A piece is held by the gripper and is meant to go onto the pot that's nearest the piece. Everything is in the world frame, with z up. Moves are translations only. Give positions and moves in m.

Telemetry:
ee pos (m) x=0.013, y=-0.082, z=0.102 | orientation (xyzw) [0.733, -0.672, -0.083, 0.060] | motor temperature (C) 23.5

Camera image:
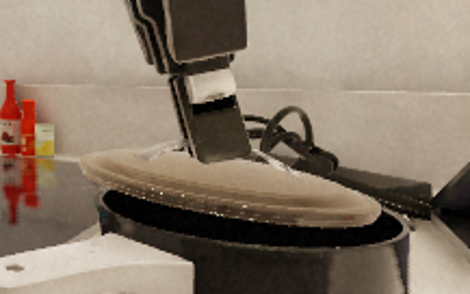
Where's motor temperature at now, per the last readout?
23.5 C
